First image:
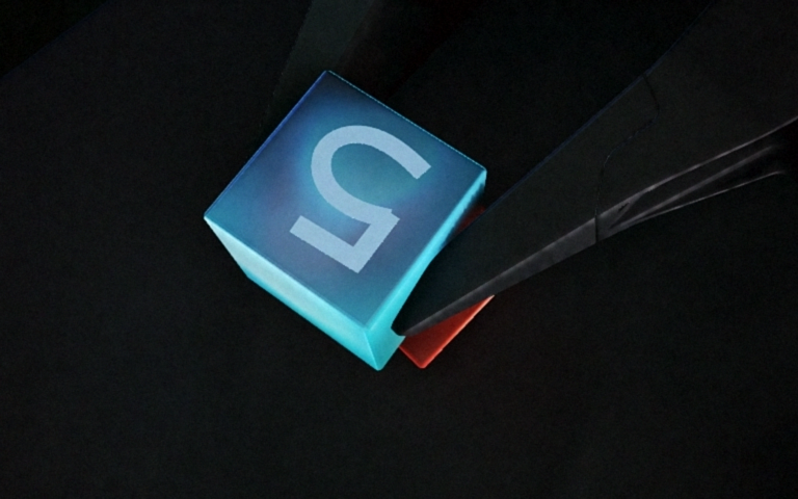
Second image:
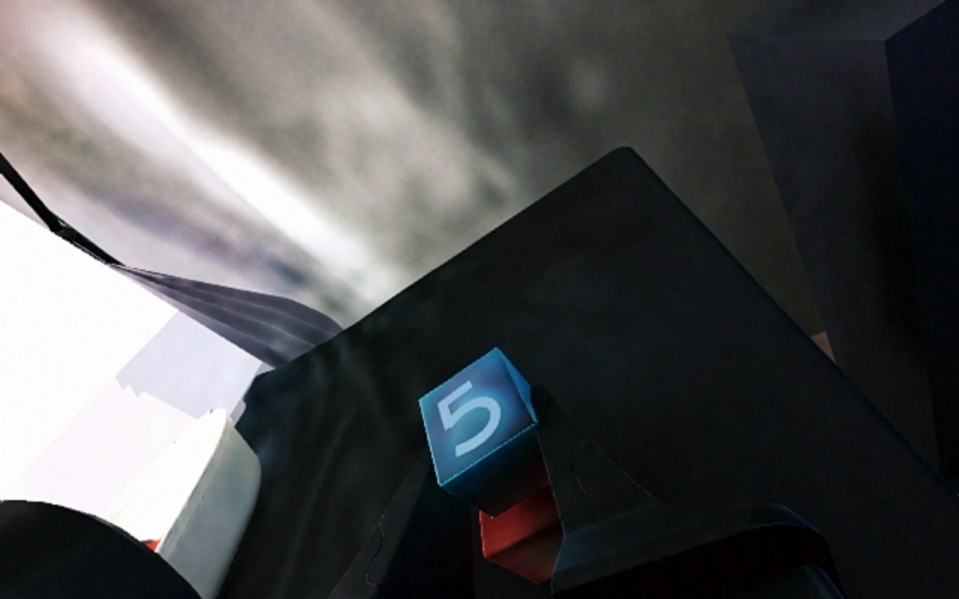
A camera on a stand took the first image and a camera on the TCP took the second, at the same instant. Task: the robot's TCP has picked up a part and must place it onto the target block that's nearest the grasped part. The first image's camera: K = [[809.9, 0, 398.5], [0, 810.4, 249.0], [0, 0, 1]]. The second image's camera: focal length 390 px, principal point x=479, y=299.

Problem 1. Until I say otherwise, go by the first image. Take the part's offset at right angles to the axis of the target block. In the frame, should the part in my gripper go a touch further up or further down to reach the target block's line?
up
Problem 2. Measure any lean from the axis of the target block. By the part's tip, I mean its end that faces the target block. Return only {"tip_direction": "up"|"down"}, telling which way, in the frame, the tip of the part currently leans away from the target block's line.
{"tip_direction": "down"}
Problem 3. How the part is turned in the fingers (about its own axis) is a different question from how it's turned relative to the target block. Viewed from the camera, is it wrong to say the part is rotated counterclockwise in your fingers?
No
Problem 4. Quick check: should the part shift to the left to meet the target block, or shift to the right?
It should shift to the right.
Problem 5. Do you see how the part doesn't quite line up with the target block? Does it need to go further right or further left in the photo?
It needs to go further right.
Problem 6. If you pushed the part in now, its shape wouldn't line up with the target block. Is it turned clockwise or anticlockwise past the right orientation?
It's turned anticlockwise past it.
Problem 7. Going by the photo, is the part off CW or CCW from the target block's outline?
It's off 9° CCW.
